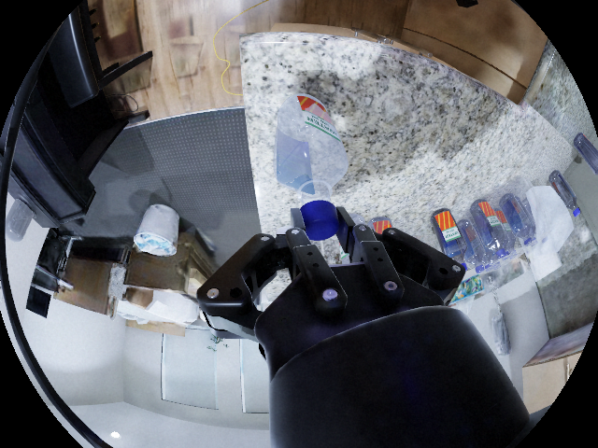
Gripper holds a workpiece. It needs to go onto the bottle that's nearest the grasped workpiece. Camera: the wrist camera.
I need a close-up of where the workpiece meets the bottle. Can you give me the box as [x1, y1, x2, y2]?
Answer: [270, 170, 370, 270]
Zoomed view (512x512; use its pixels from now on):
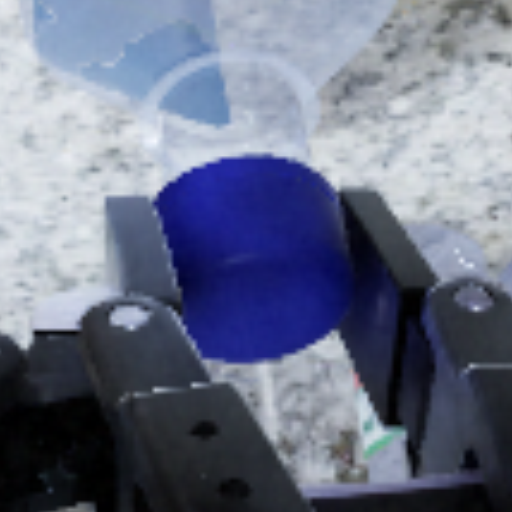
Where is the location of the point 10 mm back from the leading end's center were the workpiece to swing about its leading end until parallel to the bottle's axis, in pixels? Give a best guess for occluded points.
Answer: (249, 273)
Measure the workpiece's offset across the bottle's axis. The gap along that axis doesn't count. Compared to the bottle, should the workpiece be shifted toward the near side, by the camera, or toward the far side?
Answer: Toward the far side, 2.0 mm.
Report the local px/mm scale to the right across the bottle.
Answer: 6.2
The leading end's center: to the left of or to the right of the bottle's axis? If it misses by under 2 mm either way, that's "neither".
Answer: neither
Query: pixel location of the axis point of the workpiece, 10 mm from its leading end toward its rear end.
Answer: (250, 270)
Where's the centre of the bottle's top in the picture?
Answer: (237, 186)
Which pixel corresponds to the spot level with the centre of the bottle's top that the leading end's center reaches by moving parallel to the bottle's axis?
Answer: (235, 179)
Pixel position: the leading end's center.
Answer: (241, 220)
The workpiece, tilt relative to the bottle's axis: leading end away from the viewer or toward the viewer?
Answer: away
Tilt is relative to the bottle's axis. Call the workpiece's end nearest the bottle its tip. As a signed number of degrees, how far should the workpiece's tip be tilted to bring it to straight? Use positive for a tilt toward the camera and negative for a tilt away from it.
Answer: +4°
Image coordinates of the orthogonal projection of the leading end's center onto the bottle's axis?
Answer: (243, 227)
